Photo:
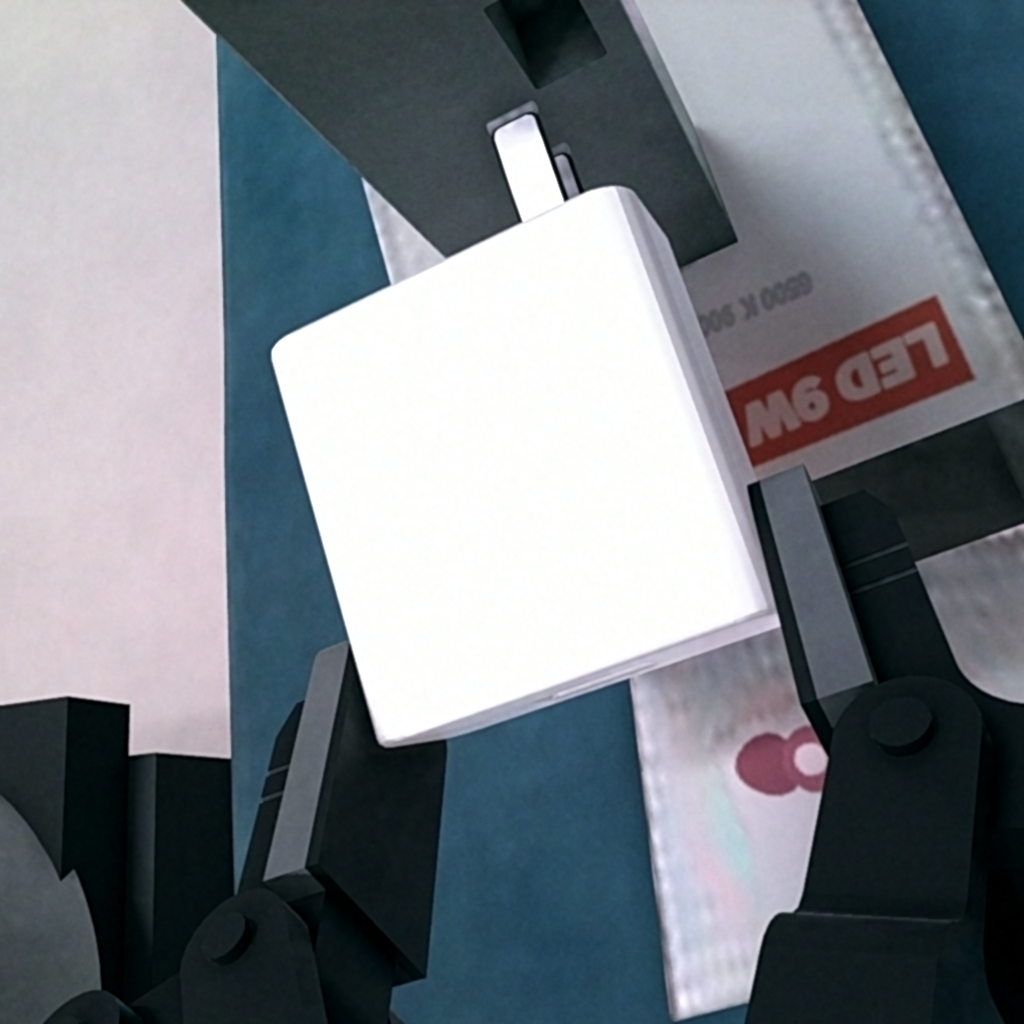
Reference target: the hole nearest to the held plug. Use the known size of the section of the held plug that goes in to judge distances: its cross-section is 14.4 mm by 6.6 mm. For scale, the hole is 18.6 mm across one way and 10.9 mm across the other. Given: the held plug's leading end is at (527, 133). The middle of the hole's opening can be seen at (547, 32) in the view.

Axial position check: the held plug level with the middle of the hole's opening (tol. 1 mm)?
no
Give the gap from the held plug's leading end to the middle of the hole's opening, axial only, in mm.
12.4 mm
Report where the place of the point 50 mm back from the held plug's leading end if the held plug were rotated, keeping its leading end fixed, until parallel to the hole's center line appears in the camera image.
(641, 482)
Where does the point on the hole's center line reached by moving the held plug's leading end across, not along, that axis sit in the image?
(574, 107)
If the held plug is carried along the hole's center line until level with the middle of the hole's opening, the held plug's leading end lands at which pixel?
(503, 58)
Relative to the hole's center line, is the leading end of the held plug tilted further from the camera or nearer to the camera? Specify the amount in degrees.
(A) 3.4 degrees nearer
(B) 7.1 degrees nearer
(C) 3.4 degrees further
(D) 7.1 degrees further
B
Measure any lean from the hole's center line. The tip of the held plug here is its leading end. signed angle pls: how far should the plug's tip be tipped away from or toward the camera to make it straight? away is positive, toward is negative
+7.1°
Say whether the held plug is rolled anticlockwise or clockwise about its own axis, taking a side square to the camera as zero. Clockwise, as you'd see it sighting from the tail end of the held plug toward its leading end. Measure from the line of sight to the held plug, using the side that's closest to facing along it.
anticlockwise
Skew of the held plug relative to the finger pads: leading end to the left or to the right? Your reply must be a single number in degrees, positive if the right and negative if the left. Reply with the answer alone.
+0.6
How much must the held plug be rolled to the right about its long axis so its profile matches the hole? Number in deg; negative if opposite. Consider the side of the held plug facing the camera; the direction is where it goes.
+0.5
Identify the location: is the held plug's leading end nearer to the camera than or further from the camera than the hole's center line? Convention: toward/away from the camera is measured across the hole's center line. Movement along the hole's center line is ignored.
further
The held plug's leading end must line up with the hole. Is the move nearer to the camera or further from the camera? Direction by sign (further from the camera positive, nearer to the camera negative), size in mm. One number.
-1.6
